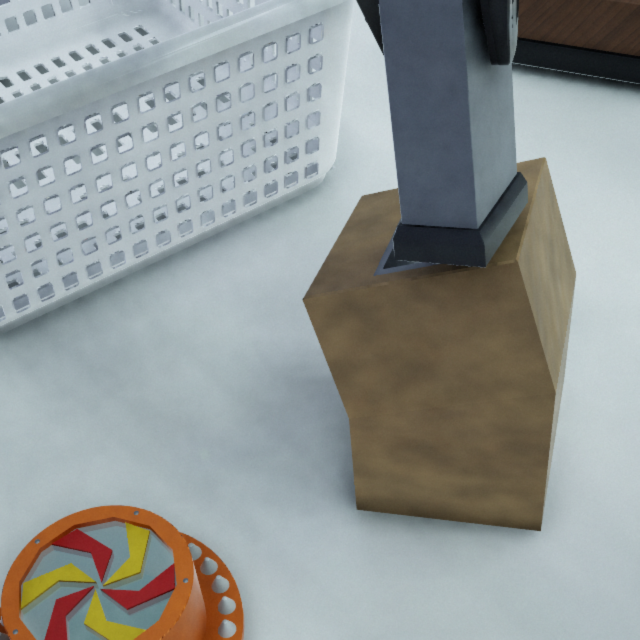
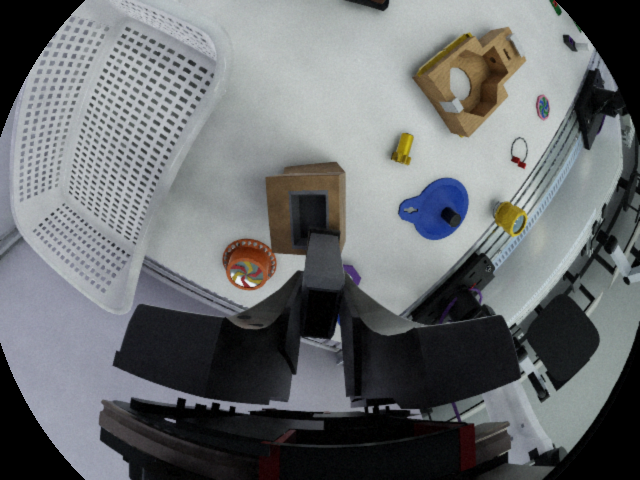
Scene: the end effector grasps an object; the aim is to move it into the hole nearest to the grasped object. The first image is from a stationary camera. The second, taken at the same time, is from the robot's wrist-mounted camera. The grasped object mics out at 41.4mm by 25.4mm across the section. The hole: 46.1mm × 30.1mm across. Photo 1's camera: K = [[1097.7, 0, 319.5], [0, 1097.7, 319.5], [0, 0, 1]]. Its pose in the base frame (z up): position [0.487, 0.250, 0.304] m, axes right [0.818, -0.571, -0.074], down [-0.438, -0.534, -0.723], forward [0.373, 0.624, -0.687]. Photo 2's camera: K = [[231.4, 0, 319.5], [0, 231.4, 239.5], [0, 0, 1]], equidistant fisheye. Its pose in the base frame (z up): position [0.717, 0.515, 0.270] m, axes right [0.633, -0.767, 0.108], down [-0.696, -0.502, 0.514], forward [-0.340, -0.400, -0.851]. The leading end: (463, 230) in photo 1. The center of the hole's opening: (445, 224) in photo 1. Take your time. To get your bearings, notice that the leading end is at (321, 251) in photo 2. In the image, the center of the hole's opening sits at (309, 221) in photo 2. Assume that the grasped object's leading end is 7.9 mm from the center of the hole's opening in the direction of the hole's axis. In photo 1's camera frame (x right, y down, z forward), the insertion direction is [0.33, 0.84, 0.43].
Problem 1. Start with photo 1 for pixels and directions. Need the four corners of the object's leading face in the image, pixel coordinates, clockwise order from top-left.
(444, 197), (528, 202), (485, 268), (394, 260)
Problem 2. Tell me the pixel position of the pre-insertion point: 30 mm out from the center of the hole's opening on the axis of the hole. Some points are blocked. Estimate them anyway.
(417, 134)
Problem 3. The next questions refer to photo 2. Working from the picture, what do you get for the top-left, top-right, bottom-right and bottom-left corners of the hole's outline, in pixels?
(290, 194), (325, 194), (326, 247), (294, 245)
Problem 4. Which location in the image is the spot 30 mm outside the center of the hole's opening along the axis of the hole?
(298, 231)
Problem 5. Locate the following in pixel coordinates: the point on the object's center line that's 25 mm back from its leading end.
(321, 264)
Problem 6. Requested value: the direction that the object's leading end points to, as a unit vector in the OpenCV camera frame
[0.02, -0.32, 0.95]
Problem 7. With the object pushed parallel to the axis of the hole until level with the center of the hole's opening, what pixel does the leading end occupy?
(323, 248)
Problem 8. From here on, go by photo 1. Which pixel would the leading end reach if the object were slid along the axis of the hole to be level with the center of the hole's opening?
(471, 255)
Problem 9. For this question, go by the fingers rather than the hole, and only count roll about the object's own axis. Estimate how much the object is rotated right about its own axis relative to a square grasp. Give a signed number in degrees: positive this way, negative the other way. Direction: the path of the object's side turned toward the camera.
-7
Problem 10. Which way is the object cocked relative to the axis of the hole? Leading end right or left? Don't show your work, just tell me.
left
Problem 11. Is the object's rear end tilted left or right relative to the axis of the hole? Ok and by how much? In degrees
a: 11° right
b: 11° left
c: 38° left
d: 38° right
a
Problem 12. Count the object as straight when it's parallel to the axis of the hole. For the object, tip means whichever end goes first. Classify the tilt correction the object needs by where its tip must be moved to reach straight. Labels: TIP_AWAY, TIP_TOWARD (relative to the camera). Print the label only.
TIP_TOWARD
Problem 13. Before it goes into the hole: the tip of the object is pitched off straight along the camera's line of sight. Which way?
Away from the lens
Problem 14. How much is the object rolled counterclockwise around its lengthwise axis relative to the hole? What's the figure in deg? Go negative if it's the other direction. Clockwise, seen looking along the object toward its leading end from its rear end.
-8
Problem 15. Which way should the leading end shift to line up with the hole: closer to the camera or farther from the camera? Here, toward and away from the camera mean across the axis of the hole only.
farther
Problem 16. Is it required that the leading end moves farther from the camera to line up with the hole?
yes
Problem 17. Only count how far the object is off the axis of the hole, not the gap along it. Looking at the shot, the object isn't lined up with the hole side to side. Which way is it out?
Right
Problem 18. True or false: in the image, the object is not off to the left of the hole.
True
